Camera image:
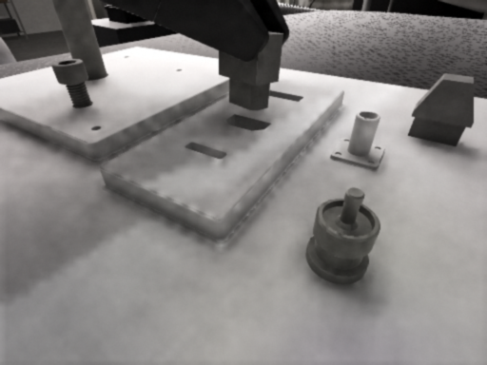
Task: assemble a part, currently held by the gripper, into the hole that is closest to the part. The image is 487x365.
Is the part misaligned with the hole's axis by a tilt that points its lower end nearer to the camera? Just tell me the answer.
yes

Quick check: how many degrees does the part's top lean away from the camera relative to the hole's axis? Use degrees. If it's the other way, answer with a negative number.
3.8
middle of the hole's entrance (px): [246, 122]
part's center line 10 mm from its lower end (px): [247, 78]
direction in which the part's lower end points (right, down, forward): [-0.04, 0.84, 0.55]

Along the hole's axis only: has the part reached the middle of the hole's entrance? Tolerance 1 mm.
no
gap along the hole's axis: 7.9 mm
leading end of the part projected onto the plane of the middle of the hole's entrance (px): [246, 122]
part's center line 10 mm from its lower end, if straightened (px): [246, 79]
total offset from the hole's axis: 0.4 mm
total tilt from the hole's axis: 4.8°
